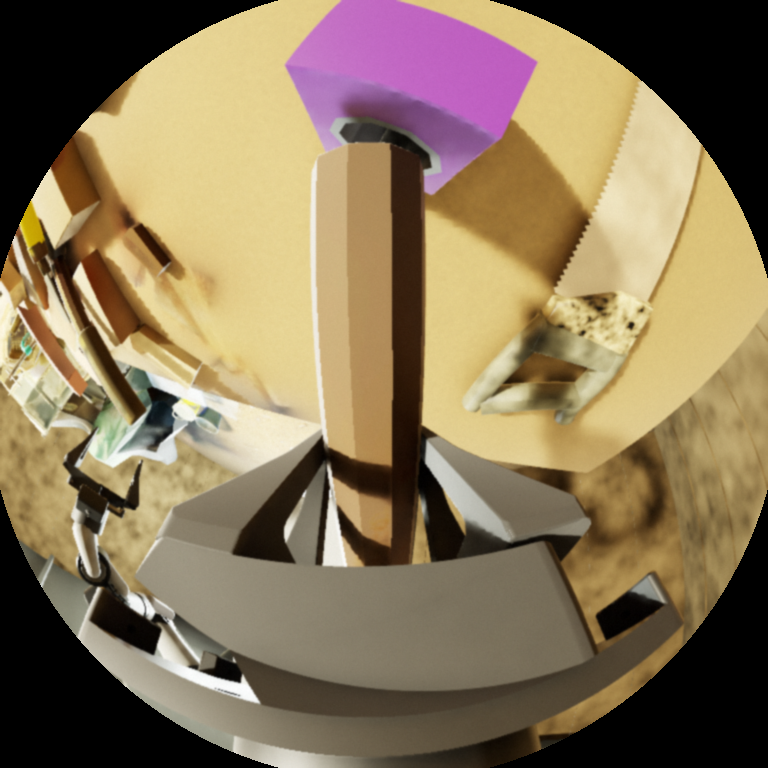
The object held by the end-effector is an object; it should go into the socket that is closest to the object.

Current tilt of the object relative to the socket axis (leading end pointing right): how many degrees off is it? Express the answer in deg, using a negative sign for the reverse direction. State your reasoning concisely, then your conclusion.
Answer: Leading end at (367,166)
50 mm back along its center line: (369,314)
If it were straight, that would be at (310,302)
The difference has a component of 57.0 px right
At about 3.03 px/mm, that's 57.0 / 3.03 = 18.8 mm
Its back end leans asin(18.8 / 50) = 22° that way, so its leading end points left
Answer: -22
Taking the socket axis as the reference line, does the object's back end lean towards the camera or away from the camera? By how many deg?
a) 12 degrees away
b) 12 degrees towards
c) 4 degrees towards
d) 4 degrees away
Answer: b
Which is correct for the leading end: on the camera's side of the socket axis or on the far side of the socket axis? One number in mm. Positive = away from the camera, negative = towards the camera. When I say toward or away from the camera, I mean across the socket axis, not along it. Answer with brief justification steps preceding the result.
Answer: Leading end at (367,166), socket at (385,148)
Gap along the axis ≈ 14.6 mm
Pushed straight in, it lands at (386,132)
Its miss has a component of 14.2 px towards the camera
Scale that way ≈ 1.02 px/mm
Offset = 14.2 / 1.02 = 13.9 mm
Answer: -13.9
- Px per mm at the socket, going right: 2.6
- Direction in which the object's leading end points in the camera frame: [-0.01, -0.95, -0.32]
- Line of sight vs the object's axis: 63 degrees
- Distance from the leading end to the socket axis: 14.1 mm
